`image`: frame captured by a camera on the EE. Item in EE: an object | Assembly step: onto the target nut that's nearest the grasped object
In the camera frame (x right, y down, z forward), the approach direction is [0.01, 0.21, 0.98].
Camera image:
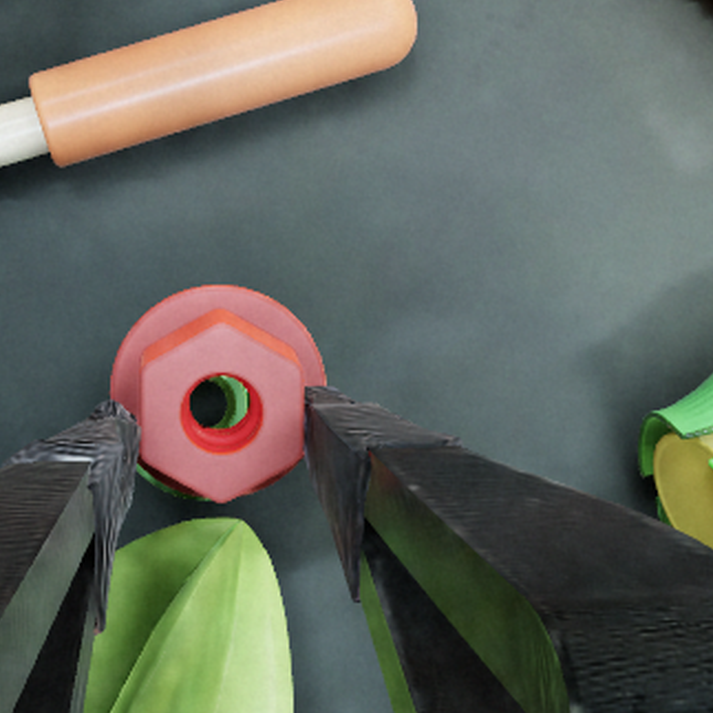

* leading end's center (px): [218, 390]
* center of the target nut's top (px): [203, 404]
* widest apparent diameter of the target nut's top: 189 px
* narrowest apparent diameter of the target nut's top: 182 px
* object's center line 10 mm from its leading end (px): [220, 408]
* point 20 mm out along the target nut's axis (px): [203, 405]
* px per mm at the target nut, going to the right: 5.3
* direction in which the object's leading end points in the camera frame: [-0.02, -0.06, 1.00]
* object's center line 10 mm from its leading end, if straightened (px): [219, 389]
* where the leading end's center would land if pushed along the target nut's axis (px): [215, 391]
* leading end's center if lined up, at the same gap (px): [202, 405]
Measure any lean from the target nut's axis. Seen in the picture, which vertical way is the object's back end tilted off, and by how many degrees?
Down, 16°
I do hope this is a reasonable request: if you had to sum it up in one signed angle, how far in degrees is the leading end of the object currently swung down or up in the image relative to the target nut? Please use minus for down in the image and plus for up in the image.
+16°
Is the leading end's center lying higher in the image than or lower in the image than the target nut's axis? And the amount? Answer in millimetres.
2 mm higher
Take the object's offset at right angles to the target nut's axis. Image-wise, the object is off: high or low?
High
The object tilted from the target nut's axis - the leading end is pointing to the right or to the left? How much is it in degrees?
2 degrees left
